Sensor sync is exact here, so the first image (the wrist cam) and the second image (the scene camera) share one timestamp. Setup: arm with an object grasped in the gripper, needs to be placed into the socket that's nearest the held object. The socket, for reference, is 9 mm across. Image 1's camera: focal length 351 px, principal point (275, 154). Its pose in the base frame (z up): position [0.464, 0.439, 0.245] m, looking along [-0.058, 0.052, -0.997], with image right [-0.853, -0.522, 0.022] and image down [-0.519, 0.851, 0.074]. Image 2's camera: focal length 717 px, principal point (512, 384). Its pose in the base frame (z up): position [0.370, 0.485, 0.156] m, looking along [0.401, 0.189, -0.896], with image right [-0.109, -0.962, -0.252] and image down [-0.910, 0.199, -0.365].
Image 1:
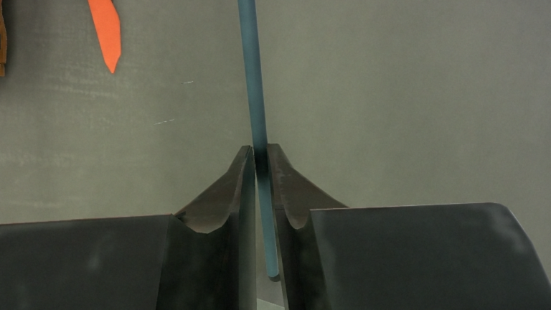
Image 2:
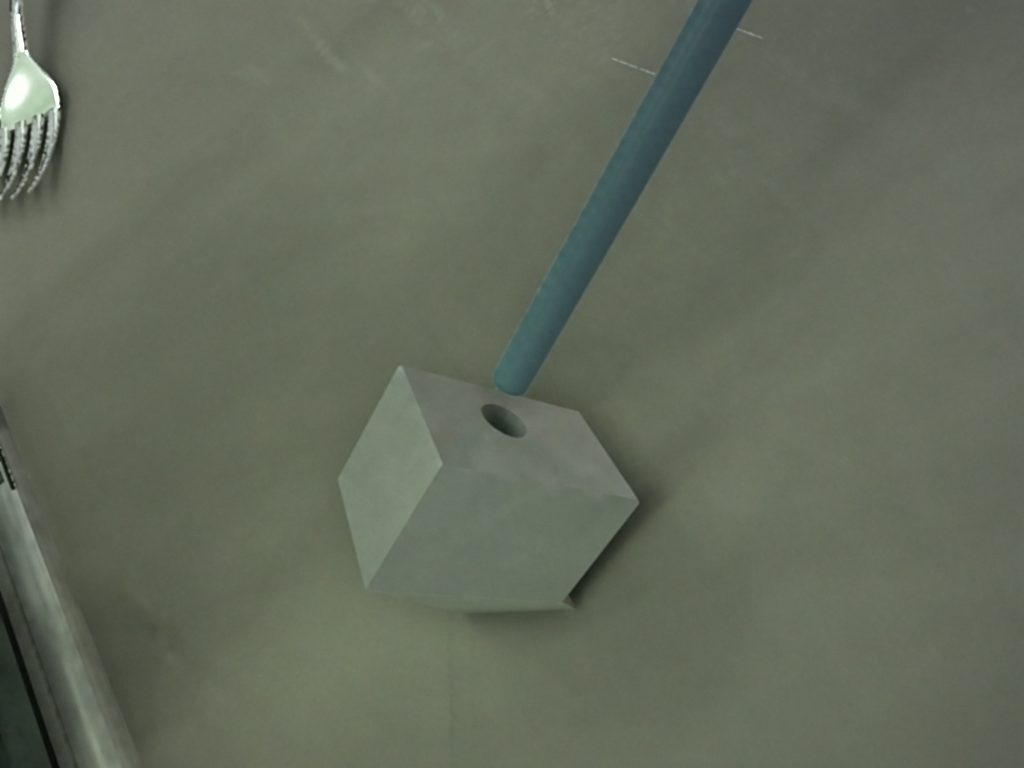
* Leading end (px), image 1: (272, 272)
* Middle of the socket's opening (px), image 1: (275, 275)
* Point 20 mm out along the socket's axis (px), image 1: (274, 253)
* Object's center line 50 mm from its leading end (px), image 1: (267, 215)
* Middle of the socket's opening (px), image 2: (504, 420)
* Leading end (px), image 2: (506, 387)
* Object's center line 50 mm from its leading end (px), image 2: (666, 104)
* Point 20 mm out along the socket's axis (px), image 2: (563, 326)
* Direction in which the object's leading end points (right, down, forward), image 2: [-0.44, 0.78, 0.45]
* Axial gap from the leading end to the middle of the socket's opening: 6.1 mm
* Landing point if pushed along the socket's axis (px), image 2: (489, 415)
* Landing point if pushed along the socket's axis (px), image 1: (273, 279)

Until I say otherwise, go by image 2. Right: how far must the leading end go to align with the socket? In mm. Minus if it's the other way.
2.6

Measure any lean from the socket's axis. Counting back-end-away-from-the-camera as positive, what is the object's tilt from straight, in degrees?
-4 degrees

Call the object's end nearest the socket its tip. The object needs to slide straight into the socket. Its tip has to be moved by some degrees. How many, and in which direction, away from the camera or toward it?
4 degrees, toward the camera.

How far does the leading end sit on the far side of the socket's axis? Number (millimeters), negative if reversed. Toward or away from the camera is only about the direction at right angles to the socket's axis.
-1.3

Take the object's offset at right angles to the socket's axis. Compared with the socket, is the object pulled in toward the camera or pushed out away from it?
Pulled in

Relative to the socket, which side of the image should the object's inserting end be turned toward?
Left
